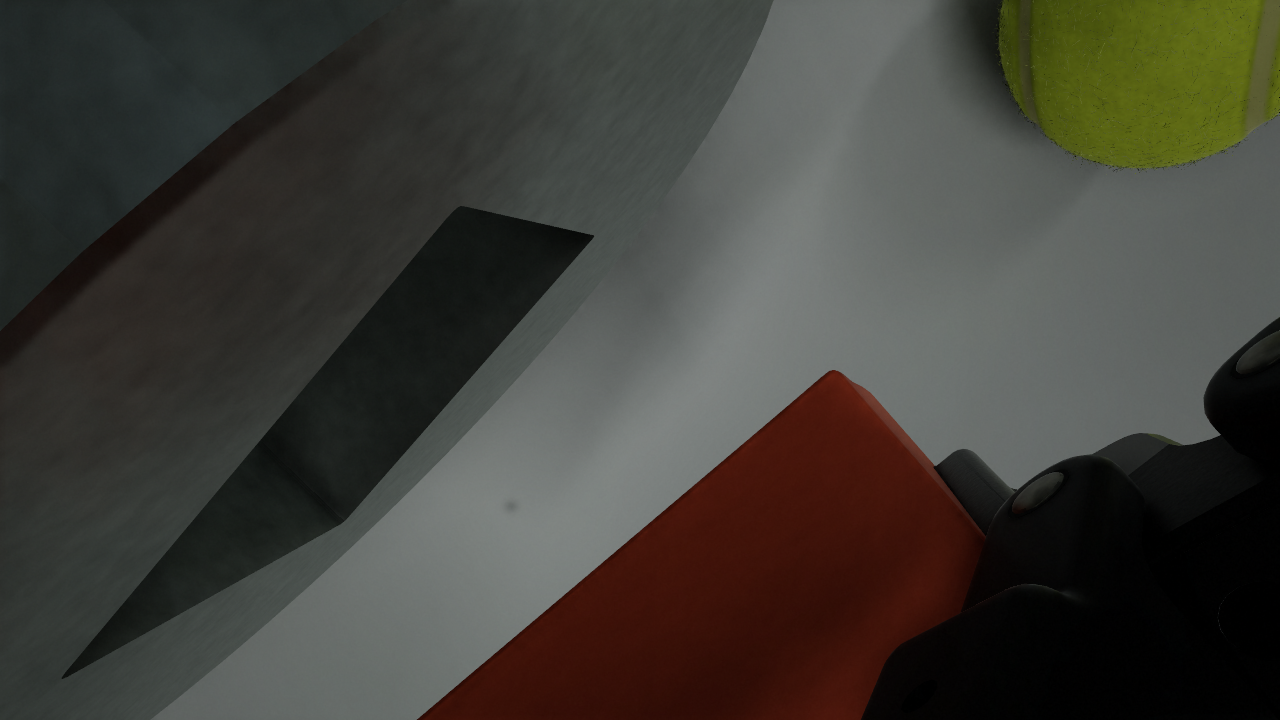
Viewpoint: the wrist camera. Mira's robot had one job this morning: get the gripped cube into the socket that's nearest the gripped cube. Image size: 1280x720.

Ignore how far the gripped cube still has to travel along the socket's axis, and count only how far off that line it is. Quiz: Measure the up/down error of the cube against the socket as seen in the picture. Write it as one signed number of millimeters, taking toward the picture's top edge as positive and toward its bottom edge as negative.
+12 mm
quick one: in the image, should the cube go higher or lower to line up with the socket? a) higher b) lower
b
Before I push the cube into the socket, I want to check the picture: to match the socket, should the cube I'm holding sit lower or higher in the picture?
lower
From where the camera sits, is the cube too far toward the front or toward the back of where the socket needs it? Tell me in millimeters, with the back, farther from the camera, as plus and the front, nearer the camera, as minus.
-10 mm
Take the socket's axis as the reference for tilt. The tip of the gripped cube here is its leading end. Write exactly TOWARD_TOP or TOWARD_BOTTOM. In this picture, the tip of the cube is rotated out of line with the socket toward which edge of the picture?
TOWARD_TOP
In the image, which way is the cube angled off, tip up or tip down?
Tip up
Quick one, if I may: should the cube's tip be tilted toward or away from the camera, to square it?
Toward
